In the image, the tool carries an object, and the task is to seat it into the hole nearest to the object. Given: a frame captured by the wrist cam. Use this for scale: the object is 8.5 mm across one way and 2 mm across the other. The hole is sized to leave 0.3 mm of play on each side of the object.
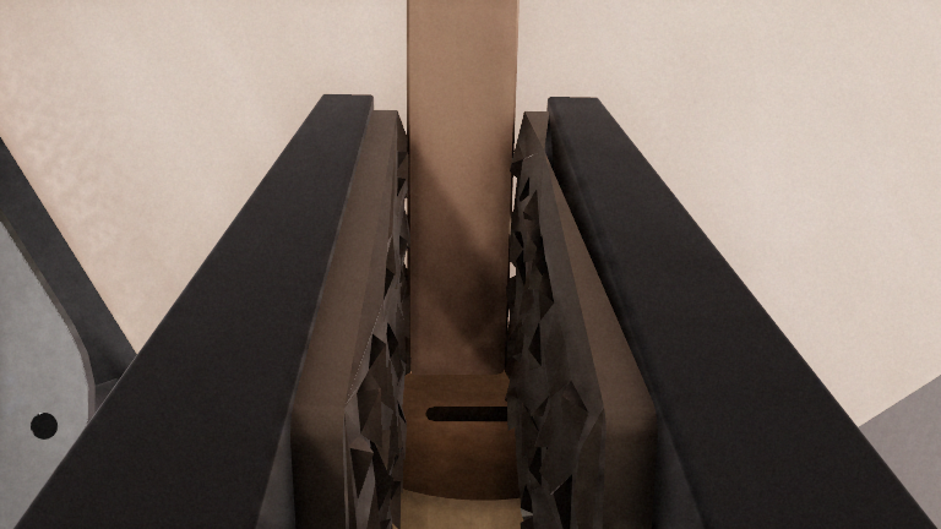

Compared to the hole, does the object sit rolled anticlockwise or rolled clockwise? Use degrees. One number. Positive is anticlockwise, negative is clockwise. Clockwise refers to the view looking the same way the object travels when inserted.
+1
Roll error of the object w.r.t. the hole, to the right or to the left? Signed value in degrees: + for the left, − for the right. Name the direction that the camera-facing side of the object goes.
-1
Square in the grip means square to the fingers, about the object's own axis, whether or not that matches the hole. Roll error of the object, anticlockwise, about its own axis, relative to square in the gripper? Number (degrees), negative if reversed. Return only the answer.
+2
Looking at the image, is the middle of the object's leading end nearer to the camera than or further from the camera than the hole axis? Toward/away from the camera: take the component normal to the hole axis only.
nearer
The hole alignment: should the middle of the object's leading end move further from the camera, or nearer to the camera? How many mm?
2 mm further
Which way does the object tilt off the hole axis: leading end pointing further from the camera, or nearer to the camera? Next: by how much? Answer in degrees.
1 degree nearer
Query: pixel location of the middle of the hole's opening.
(476, 413)
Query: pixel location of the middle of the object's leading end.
(456, 373)
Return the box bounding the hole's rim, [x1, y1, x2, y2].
[425, 406, 528, 421]
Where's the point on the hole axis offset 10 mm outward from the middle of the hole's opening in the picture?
(479, 312)
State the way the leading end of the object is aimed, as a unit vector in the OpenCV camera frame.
[-0.02, 0.94, 0.35]
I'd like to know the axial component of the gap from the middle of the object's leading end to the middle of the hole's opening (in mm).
5
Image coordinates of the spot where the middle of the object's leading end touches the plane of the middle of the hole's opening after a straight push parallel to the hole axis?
(455, 425)
